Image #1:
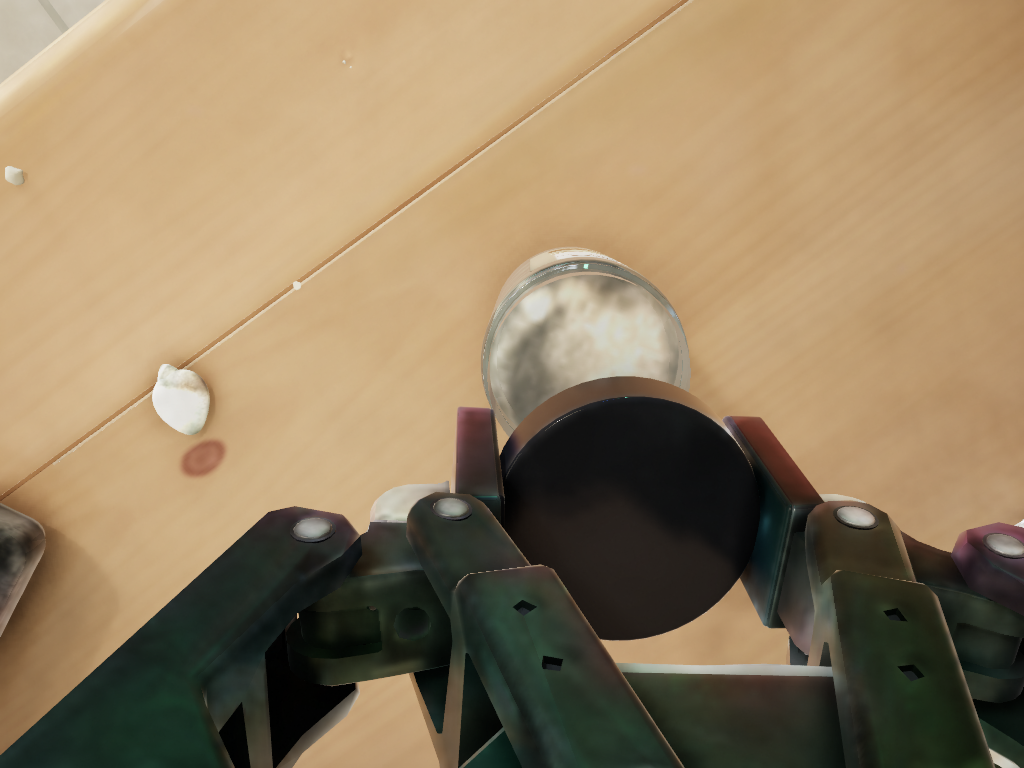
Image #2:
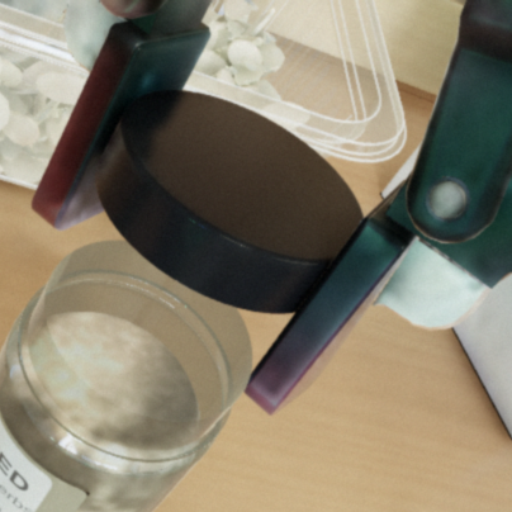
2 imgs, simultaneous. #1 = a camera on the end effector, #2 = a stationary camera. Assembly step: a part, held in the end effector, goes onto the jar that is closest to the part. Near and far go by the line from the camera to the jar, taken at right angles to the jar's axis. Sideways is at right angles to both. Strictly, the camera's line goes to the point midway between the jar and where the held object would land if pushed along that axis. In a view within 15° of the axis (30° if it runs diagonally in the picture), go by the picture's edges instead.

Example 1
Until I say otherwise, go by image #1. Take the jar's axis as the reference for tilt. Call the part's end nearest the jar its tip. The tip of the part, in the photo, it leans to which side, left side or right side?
left

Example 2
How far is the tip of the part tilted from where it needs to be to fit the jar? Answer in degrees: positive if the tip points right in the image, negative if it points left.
-4°

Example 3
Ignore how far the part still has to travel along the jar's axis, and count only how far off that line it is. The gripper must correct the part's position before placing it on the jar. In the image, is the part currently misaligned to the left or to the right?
To the right

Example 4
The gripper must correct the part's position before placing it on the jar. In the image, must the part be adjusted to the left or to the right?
To the left

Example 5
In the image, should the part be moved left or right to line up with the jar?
Left

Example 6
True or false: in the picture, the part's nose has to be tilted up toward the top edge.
False

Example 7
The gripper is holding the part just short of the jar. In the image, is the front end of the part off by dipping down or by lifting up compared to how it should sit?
up

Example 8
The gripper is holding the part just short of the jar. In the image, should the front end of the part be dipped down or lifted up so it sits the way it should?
down

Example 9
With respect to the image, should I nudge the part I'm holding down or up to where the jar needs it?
up
